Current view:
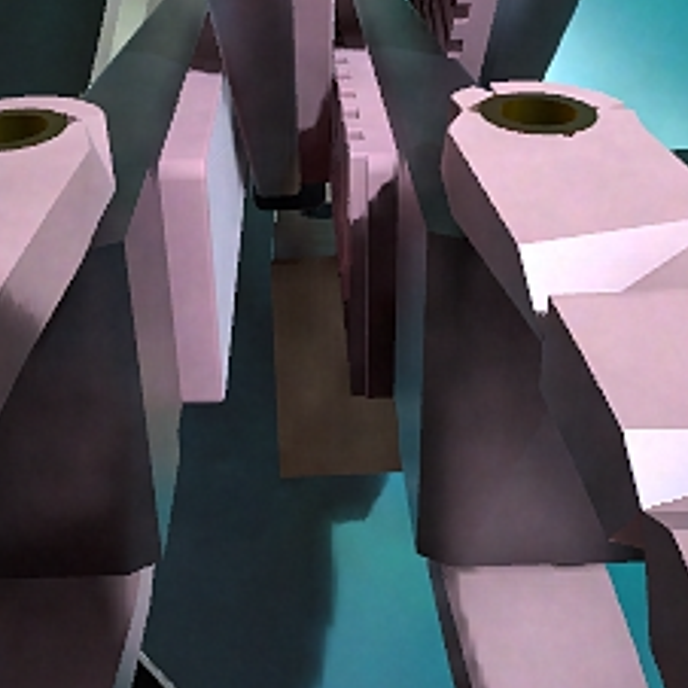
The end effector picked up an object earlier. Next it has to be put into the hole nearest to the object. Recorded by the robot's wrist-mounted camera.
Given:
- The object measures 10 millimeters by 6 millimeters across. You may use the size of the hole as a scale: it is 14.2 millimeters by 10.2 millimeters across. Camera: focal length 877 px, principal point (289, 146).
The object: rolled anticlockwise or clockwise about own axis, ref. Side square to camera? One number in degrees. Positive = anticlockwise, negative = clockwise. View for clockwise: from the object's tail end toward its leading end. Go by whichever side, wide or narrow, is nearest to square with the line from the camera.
6.2
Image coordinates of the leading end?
(289, 207)
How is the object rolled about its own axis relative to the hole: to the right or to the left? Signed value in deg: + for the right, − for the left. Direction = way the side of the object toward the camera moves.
6.5
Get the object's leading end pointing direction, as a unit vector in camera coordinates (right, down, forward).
[0.03, 0.97, 0.25]
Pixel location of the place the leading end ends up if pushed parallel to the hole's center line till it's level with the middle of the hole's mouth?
(289, 211)
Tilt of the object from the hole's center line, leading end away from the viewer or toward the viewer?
Away
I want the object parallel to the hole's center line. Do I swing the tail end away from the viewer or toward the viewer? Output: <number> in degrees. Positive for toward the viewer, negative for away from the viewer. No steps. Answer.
-7.3
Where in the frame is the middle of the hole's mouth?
(358, 208)
